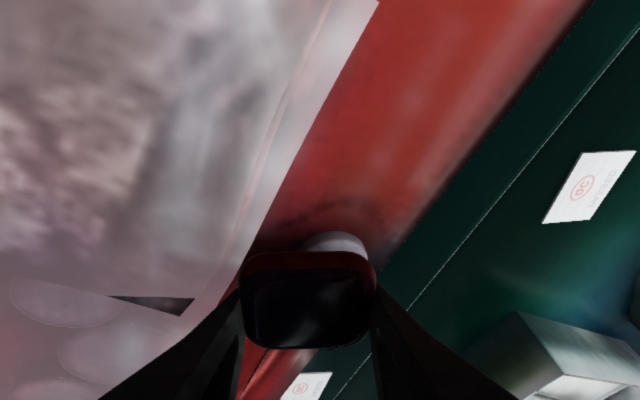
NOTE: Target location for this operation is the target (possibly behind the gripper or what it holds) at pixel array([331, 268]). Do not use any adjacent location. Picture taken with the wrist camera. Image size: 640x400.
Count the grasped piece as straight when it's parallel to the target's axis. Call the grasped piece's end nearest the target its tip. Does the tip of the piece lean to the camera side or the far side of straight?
It leans to the far side, by 6°.
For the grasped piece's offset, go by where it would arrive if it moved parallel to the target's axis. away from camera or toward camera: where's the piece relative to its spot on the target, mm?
toward camera, 7.1 mm
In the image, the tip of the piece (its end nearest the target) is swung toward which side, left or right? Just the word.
right
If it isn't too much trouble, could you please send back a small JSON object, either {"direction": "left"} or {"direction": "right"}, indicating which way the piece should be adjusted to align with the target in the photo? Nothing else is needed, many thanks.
{"direction": "right"}
